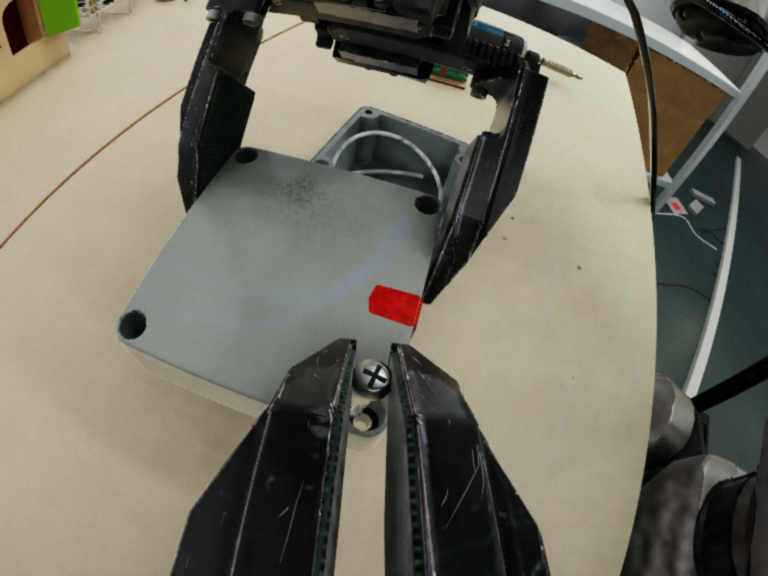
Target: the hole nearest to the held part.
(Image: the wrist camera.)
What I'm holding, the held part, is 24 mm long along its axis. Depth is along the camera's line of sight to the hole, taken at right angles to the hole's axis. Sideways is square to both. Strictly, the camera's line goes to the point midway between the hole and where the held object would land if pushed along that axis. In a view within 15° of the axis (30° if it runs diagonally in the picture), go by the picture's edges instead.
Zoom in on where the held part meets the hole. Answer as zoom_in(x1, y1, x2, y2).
zoom_in(310, 350, 420, 460)
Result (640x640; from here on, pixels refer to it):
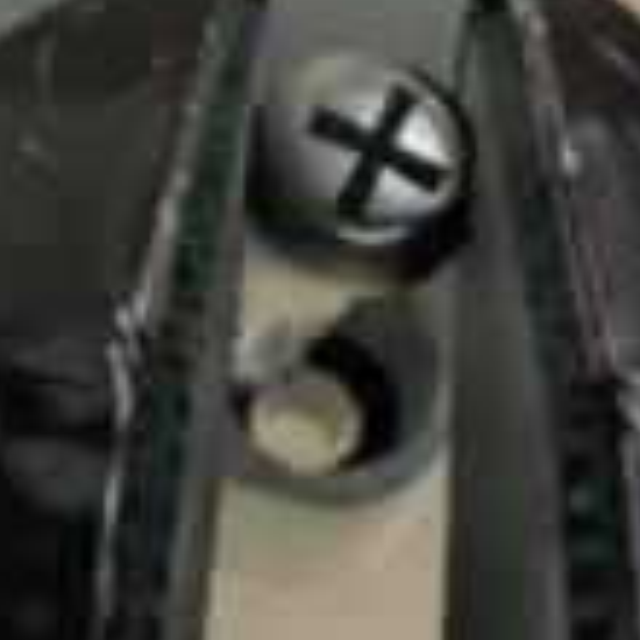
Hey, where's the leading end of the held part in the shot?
(241, 344)
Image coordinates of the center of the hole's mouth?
(327, 367)
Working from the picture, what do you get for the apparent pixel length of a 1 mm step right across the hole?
26.0
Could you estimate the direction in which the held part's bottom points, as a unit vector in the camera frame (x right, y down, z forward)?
[-0.23, 0.50, 0.83]
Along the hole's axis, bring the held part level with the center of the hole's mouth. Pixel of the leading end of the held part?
(238, 354)
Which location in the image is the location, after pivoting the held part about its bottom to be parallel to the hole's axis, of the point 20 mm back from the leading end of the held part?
(302, 175)
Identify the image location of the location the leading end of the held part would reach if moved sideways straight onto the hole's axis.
(332, 357)
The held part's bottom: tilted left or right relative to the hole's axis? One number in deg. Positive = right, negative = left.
-4
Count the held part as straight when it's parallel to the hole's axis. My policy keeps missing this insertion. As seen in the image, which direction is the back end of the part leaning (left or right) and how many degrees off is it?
Right, 4 degrees
